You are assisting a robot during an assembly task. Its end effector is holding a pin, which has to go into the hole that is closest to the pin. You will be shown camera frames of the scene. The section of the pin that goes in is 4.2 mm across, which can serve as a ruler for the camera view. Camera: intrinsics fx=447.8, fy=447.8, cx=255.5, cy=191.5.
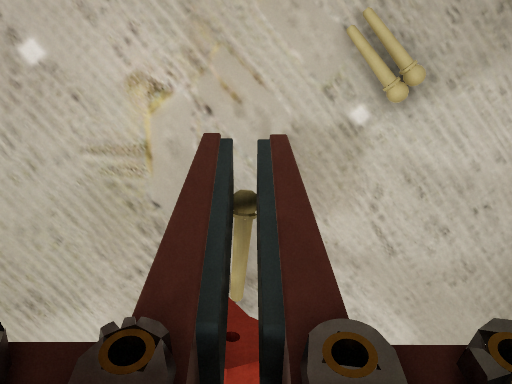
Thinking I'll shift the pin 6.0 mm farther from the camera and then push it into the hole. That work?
Not yet. Tilt the pin's rear end 7° closer to the camera, pivoting on its leading end. Then make that move, and guide it straight in.
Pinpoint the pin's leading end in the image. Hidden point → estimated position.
(236, 299)
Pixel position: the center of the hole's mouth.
(231, 336)
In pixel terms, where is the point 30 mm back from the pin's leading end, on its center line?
(246, 190)
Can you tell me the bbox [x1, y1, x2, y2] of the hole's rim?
[222, 331, 240, 341]
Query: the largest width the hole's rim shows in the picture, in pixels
18 px
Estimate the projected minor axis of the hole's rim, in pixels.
10 px
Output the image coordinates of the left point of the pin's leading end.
(229, 299)
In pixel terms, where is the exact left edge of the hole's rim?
(222, 335)
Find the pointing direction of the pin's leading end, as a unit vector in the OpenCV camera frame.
[-0.09, 0.98, 0.16]
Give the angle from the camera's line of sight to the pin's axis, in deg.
67°
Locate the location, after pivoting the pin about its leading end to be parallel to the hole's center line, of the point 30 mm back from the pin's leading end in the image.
(245, 193)
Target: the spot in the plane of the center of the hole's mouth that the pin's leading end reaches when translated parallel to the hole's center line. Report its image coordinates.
(231, 349)
